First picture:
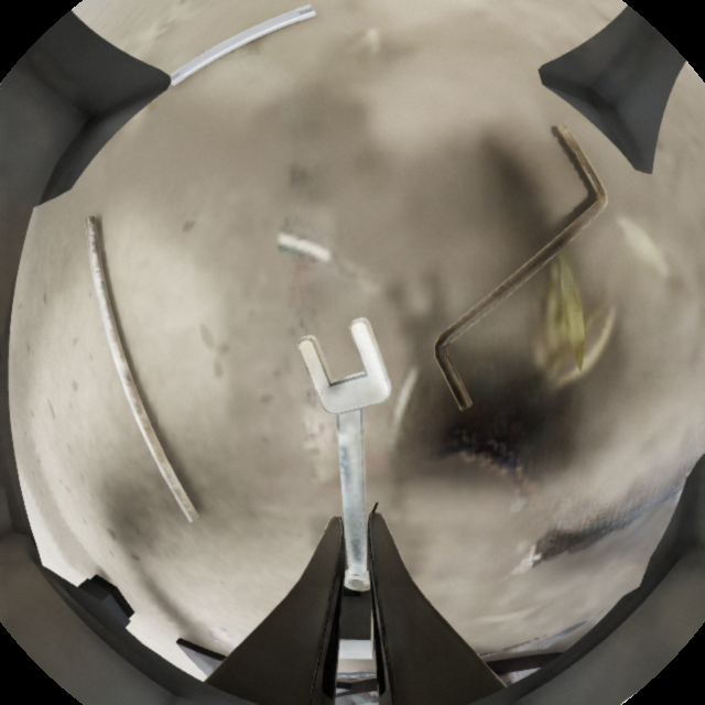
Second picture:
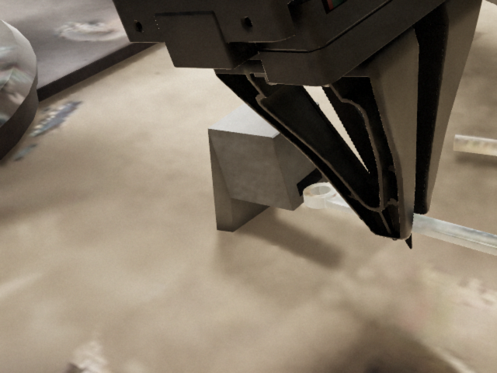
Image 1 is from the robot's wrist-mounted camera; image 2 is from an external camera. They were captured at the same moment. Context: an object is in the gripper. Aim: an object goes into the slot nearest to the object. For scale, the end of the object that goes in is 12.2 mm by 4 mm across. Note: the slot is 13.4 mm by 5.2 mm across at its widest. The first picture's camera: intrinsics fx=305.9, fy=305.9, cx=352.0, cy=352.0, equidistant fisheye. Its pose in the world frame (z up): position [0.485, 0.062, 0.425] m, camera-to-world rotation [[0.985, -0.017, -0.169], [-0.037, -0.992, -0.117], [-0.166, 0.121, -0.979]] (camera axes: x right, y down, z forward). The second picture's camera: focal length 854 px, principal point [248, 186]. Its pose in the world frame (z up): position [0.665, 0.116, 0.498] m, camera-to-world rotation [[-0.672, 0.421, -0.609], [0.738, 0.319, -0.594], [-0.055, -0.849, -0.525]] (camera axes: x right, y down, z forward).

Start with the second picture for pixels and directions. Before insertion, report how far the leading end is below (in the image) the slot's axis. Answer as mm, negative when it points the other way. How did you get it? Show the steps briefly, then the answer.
Leading end at [307, 191], slot at [309, 181]
Gap along the axis ≈ 3.7 mm
Pushed straight in, it lands at [300, 190]
Its miss has a component of 10.9 px toward the bottom of the picture
Scale that way ≈ 2.8 px/mm
Offset = 10.9 / 2.8 = 3.9 mm
Answer: 3.9

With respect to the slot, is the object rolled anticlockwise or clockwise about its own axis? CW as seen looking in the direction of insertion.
clockwise

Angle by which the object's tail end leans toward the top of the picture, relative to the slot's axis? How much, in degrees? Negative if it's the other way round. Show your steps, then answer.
Leading end at [307, 191]
50 mm back along its center line: [428, 224]
If it were straight, that would be at [429, 214]
The difference has a component of 10.0 px toward the bottom of the picture
At about 3.2 px/mm, that's 10.0 / 3.2 = 3.1 mm
Its tail end leans asin(3.1 / 50) = 4° that way, so its leading end points toward the top of the picture
Answer: -4

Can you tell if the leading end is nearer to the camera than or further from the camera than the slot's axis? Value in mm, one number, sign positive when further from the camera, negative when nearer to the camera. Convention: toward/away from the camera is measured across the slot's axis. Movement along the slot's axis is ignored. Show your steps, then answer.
The second picture: leading end at [307, 191], slot at [309, 181]
The first picture: leading end at [358, 587], slot at [344, 591]
Let g be the gap along the axis, d the offset away from the second picture's camera, and s the offset downward in the second picture
s ≈ 3.9 mm
In the second picture it looks 0.0 mm out along the axis: 0.77 g + 0.64 d - 0.01 s = 0.0
In the first picture it looks 5.8 mm across the axis (right is positive): -0.62 d + 0.78 s = 5.8
Solving: g = 3.7 mm, d = -4.4 mm
Answer: -4.4

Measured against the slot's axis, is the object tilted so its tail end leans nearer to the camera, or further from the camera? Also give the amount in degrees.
further, 1°

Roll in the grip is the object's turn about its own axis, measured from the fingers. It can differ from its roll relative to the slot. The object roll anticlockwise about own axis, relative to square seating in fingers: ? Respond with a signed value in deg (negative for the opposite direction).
-9

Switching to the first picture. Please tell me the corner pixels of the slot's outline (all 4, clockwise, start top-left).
[329, 585], [360, 586], [360, 596], [328, 595]

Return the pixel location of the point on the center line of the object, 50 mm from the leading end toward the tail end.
[353, 508]

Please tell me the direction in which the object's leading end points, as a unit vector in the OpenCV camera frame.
[0.04, 0.96, 0.26]

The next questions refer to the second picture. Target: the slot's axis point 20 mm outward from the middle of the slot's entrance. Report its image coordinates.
[354, 188]

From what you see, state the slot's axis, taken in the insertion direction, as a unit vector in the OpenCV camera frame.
[-0.71, -0.14, 0.69]

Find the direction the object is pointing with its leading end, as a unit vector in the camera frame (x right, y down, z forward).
[-0.71, -0.20, 0.68]

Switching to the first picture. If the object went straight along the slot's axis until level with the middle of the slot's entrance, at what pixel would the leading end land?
[358, 590]
